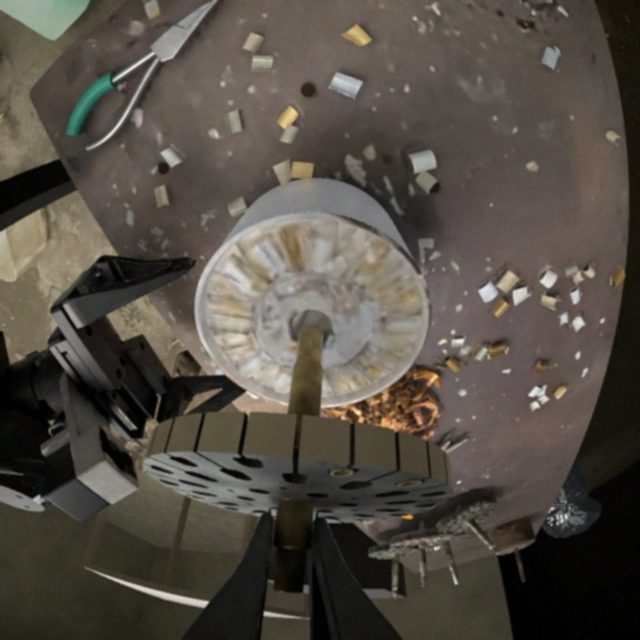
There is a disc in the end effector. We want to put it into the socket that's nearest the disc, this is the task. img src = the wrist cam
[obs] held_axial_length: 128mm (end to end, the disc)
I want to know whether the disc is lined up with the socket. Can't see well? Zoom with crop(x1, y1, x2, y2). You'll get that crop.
crop(240, 290, 380, 430)
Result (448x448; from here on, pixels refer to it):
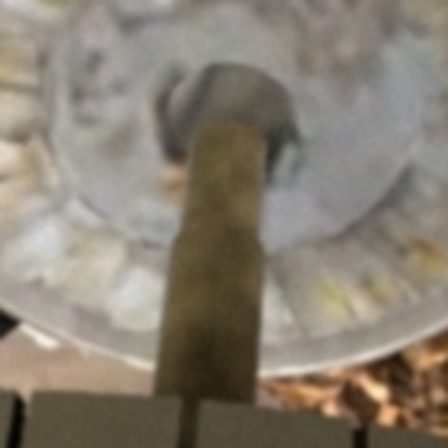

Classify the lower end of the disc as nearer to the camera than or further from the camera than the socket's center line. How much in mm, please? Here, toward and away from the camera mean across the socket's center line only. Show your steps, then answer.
Leading end at [228, 145], socket at [230, 125]
Gap along the axis ≈ 2.1 mm
Pushed straight in, it lands at [228, 137]
Its miss has a component of 12.2 px further from the camera
Scale that way ≈ 4.61 px/mm
Offset = 12.2 / 4.61 = 2.6 mm
So: 2.6 mm further

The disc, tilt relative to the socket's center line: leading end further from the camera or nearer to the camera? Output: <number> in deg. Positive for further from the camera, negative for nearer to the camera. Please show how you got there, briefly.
If it were straight, the disc would be seen about 38° from end-on
It's seen about 51° from end-on
Its tail end leans 51 - 38 = 13° further from the camera, so its leading end points nearer to the camera
So: -13

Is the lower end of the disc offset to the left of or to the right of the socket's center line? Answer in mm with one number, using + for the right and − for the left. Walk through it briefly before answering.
Leading end at [228, 145], socket at [230, 125]
Gap along the axis ≈ 2.1 mm
Pushed straight in, it lands at [228, 137]
Its miss has a component of 0.7 px to the left
Scale that way ≈ 5.8 px/mm
Offset = 0.7 / 5.8 = 0.1 mm
So: -0.1

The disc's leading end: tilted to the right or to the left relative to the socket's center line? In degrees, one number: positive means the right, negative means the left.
2

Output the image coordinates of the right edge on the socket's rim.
[303, 129]

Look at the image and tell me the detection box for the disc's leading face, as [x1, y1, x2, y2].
[190, 119, 266, 169]

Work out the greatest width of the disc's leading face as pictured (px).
77

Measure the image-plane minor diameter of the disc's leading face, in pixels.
49

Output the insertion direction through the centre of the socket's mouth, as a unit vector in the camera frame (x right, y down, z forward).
[0.02, -0.58, 0.82]

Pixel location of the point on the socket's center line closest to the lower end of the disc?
[229, 132]

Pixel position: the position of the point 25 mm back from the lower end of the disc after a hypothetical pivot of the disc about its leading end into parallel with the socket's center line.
[222, 245]
